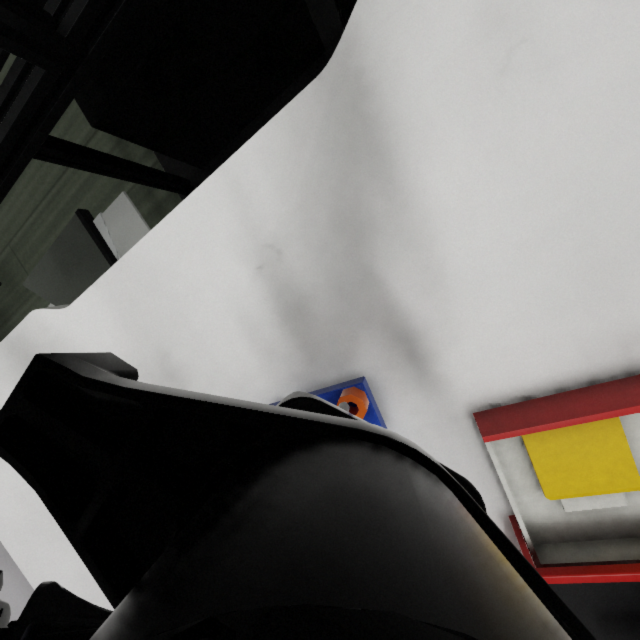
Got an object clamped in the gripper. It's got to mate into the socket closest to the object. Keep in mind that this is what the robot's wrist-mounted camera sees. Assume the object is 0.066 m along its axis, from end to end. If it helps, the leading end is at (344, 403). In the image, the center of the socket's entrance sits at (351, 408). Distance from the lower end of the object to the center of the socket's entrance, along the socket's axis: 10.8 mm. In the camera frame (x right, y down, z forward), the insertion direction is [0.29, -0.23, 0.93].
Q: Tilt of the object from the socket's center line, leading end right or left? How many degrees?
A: Can't tell exactly from this view: somewhere between 12° left and 17° right. A closer look or another angle would help.

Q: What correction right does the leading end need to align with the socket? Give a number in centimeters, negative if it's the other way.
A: 0.48

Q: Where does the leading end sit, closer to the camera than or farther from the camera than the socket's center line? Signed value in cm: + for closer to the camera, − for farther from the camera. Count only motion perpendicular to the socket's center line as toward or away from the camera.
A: 0.84

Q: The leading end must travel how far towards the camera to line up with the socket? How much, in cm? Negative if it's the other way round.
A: -0.84

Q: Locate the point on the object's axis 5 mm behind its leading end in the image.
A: (343, 408)

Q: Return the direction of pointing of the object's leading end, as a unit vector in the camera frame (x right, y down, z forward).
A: [0.24, -0.24, 0.94]

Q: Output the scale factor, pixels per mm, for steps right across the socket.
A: 1.5

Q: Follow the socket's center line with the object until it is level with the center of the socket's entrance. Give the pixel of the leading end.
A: (348, 395)

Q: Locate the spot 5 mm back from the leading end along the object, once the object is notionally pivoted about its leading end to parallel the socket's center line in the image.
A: (343, 408)
